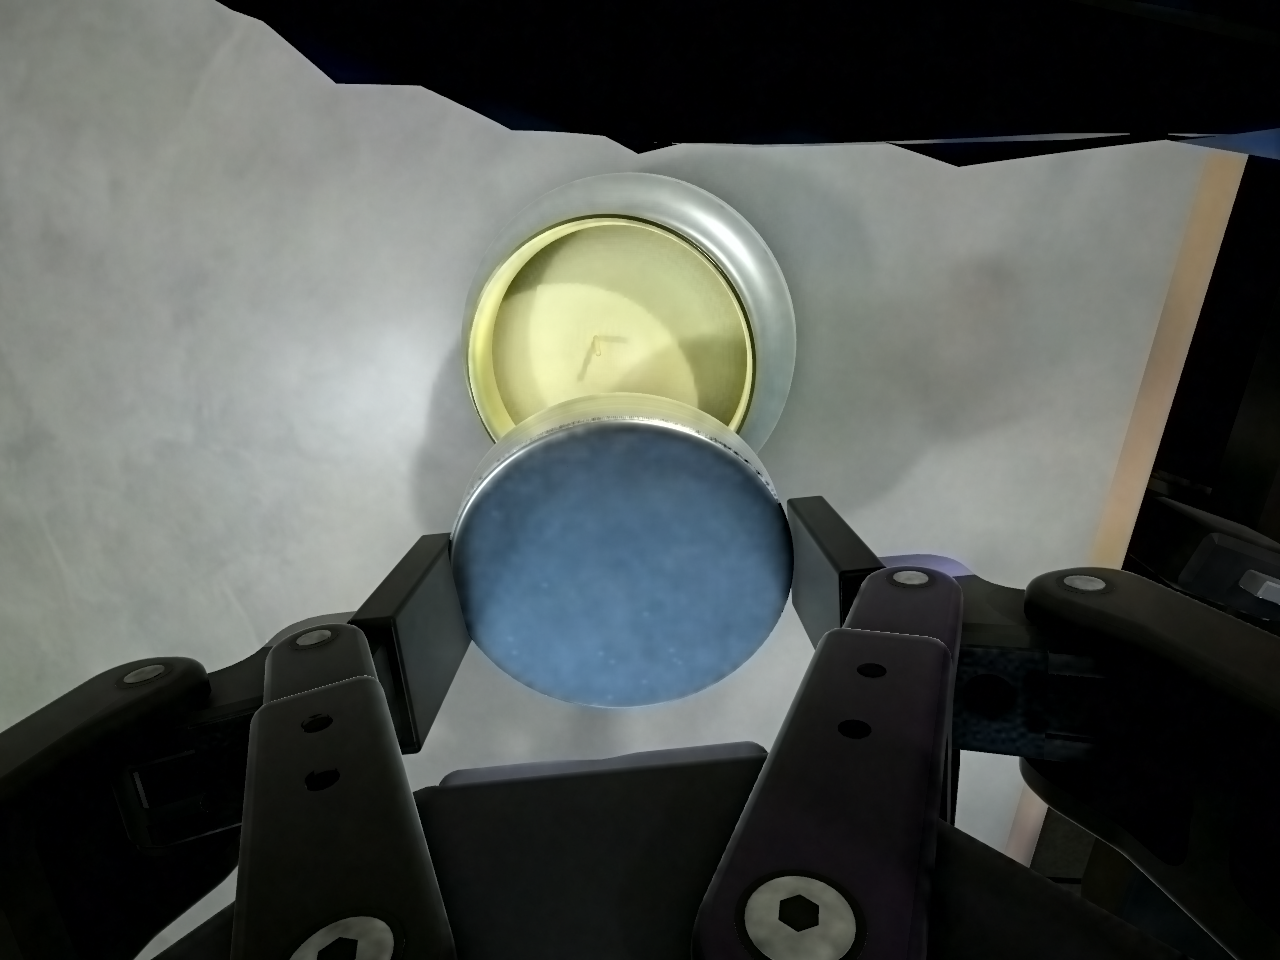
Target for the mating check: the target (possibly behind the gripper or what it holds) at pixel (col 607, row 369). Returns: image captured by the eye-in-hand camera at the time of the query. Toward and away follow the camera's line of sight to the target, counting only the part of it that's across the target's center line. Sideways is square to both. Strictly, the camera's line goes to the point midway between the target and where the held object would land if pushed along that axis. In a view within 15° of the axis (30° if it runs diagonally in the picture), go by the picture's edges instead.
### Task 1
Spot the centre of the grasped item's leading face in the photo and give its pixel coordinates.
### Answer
(621, 544)

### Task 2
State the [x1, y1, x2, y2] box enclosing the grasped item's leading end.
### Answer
[458, 391, 781, 669]

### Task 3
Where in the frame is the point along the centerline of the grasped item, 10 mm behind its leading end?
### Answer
(622, 572)

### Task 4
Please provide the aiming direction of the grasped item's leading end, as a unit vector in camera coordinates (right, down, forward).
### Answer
[-0.04, -0.44, 0.90]

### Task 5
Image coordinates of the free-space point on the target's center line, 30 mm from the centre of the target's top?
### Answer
(578, 397)

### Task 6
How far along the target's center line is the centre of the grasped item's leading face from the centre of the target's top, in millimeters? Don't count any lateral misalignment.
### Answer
Unclear when looking along the axis: probably 6 to 22 mm. A side view would help.

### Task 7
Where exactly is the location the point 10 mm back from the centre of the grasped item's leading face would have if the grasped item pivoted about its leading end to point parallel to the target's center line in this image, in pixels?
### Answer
(613, 564)

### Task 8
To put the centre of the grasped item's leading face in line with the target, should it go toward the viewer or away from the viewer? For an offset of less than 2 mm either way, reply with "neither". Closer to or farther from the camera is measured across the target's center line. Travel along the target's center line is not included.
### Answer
toward

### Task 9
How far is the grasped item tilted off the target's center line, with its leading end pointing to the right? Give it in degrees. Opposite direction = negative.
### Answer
-12

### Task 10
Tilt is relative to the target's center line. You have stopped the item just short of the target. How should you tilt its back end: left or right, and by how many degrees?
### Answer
Left, 12°

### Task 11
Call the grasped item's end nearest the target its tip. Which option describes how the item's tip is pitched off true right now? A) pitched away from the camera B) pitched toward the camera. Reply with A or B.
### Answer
B
